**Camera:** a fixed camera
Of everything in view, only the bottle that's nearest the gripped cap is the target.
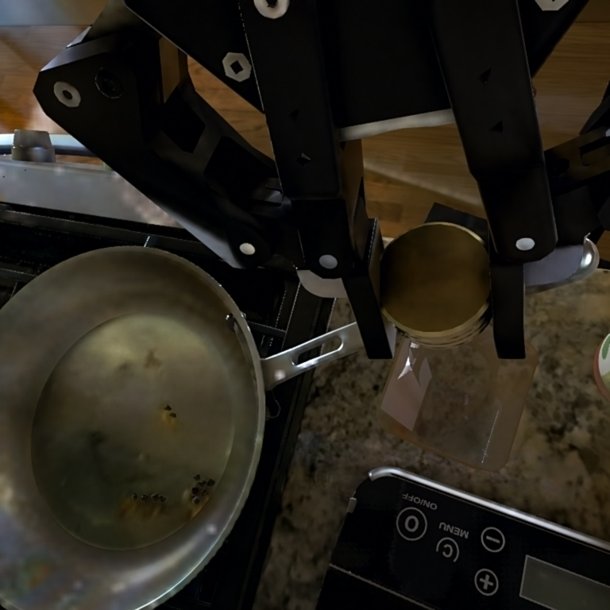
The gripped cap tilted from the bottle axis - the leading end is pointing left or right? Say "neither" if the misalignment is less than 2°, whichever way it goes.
right
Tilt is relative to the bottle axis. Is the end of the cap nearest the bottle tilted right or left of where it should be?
right
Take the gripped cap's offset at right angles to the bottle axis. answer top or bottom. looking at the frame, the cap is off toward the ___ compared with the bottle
top
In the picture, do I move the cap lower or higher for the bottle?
Move it lower in the picture.
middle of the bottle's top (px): (453, 352)
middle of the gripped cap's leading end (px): (439, 295)
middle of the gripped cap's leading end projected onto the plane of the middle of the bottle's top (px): (440, 298)
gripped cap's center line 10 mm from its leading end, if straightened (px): (438, 284)
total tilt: 5°
